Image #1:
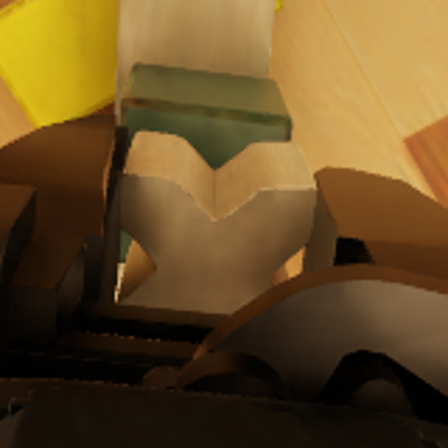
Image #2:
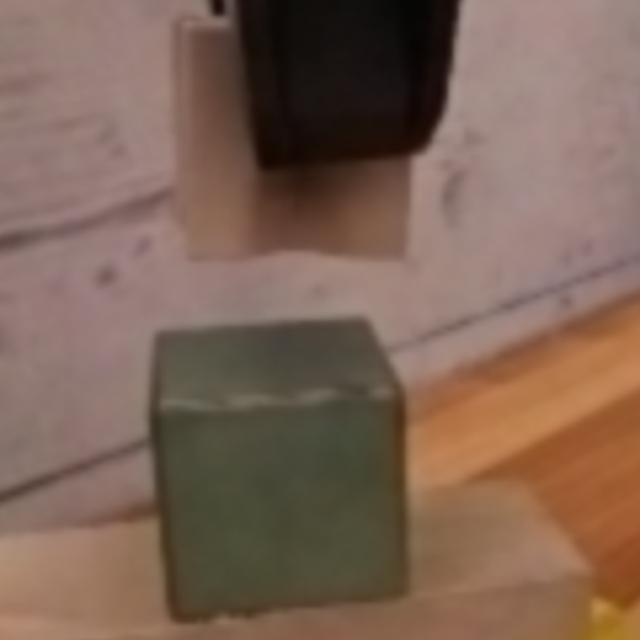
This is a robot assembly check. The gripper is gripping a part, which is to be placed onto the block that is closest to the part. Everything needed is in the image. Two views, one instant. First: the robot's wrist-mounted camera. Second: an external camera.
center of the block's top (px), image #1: (195, 193)
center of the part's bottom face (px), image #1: (210, 214)
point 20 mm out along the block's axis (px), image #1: (195, 240)
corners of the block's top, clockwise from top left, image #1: (119, 96), (296, 119), (268, 285), (101, 263)
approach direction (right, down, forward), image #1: [0.05, -0.27, 0.96]
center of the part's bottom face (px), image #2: (284, 236)
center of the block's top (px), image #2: (269, 354)
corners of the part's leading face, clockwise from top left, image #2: (175, 216), (366, 216), (409, 259), (184, 262)
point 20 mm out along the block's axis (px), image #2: (260, 195)
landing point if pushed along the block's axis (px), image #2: (290, 357)
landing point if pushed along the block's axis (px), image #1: (209, 181)

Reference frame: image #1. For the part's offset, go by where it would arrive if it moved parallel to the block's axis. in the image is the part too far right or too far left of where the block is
too far right

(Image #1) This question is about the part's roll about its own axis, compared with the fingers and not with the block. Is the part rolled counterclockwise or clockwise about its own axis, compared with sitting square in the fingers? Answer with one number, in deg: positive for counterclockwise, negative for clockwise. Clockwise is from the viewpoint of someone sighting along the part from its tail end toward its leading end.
0

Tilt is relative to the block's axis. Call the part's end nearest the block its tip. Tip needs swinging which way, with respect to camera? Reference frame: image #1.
Toward the camera.

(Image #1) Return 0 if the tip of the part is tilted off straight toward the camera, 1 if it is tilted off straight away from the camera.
1

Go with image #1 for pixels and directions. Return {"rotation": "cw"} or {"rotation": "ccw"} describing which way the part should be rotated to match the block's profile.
{"rotation": "cw"}

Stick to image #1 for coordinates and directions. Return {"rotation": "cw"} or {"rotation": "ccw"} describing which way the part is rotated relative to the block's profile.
{"rotation": "ccw"}

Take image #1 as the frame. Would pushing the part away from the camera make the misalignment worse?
No

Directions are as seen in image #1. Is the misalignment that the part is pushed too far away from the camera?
No

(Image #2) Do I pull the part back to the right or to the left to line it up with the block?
left

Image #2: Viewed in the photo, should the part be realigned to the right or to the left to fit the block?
Left
